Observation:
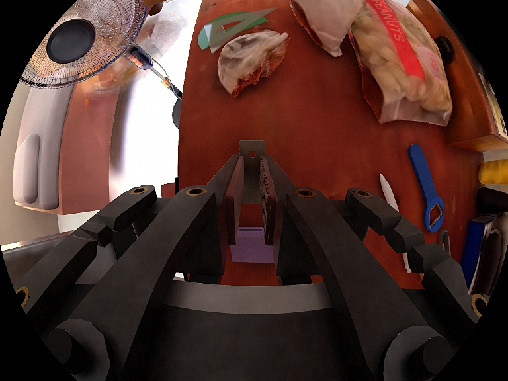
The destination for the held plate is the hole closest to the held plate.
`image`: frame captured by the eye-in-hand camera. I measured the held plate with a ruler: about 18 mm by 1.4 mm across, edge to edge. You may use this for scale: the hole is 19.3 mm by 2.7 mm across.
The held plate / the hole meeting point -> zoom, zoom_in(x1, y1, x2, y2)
zoom_in(190, 120, 340, 270)
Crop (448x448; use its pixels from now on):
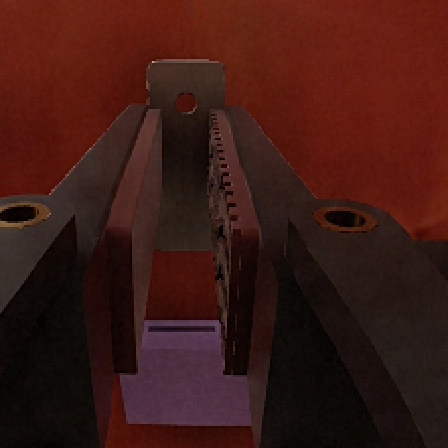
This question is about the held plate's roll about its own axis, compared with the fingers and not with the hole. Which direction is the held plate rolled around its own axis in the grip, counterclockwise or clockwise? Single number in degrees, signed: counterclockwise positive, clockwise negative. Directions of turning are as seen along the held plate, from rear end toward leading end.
1.7
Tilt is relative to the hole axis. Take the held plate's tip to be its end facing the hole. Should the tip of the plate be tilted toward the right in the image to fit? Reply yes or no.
yes
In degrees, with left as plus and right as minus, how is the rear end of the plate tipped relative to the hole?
-3.4°
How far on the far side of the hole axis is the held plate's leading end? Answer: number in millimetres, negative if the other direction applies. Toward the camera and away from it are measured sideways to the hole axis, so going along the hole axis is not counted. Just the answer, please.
-2
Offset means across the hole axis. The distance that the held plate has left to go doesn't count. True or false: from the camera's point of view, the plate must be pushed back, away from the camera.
True
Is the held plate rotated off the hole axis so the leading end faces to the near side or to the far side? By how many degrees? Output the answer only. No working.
Far side, 1.0°
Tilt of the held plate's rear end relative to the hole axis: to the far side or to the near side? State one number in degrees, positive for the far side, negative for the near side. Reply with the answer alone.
-1.0
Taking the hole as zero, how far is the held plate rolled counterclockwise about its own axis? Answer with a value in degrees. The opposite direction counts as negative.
6.3
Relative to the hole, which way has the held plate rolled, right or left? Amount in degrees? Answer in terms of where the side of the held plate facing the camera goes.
Right, 6.3°
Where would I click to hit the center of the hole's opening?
[181, 328]
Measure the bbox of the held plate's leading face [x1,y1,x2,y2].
[151, 248, 218, 251]
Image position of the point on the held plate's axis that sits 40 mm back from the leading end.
[185, 94]
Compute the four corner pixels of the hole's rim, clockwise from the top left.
[149, 325], [216, 326], [215, 331], [147, 330]
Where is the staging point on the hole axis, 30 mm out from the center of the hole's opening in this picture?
[175, 231]
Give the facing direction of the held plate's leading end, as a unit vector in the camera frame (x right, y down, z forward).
[-0.01, 0.93, 0.37]
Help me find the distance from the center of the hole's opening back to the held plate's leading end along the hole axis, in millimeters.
26 mm
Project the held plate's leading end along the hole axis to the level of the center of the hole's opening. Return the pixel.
[190, 333]
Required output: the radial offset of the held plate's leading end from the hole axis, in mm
3 mm
